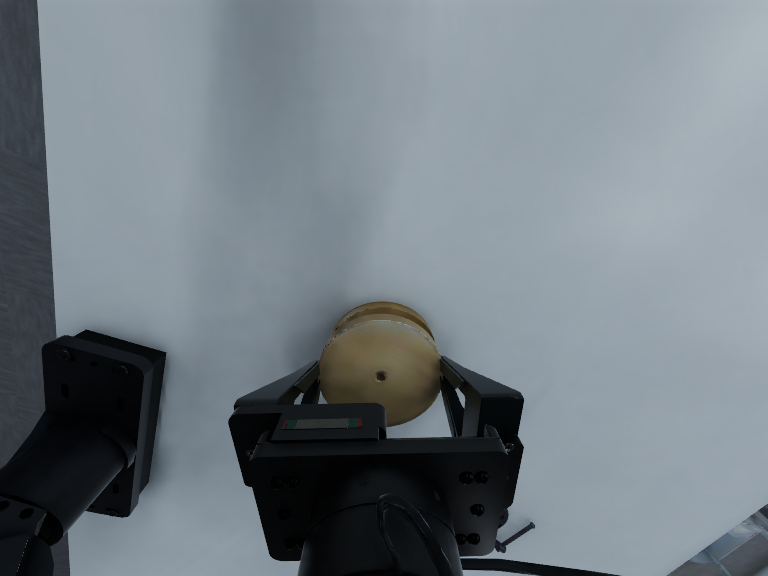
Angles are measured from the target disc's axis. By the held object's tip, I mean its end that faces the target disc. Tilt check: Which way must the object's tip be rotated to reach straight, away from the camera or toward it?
The tip must be rotated 4.1° toward the camera.

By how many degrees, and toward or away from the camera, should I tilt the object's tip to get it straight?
4.1 degrees, toward the camera.

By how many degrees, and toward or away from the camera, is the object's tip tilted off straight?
4.1 degrees, away from the camera.

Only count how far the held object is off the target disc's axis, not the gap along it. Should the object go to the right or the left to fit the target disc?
It should go to the right.

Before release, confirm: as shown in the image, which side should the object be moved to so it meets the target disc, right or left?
Right

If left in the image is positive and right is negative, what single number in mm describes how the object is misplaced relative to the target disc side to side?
+1.3 mm

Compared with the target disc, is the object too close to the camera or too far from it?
Too close

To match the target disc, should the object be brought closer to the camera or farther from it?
Farther
